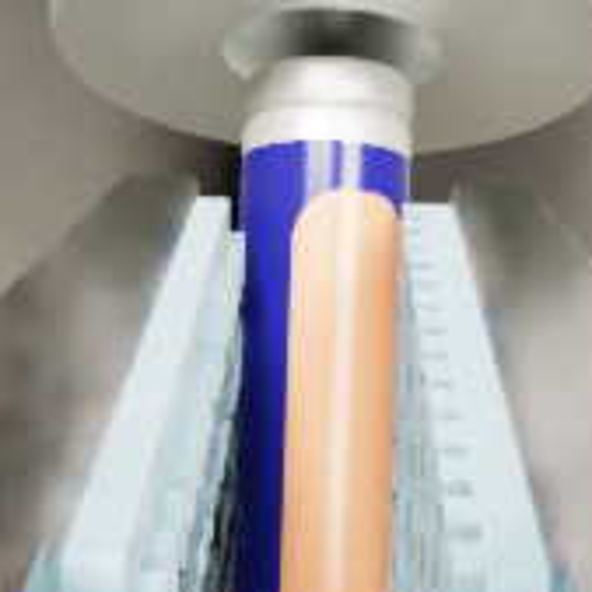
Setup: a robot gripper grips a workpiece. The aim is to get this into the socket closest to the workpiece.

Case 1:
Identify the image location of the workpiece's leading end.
[329, 64]
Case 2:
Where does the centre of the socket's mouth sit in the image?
[332, 56]
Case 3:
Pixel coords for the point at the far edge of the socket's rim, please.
[330, 99]
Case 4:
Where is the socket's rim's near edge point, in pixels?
[335, 8]
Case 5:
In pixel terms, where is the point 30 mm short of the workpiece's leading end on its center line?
[311, 555]
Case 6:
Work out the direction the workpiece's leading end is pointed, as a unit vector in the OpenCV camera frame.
[0.03, -1.00, -0.03]
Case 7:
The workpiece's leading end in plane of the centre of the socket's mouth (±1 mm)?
Yes
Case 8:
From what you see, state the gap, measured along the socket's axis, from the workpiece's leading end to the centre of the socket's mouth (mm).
0 mm
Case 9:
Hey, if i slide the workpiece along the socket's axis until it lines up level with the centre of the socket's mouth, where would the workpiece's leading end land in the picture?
[329, 56]
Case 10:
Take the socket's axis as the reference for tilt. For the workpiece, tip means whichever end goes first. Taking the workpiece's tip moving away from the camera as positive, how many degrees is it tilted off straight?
-5°
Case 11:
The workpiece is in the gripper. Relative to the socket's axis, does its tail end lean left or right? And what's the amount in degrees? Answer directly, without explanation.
Right, 1°
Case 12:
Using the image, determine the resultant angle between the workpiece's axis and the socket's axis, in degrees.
5°
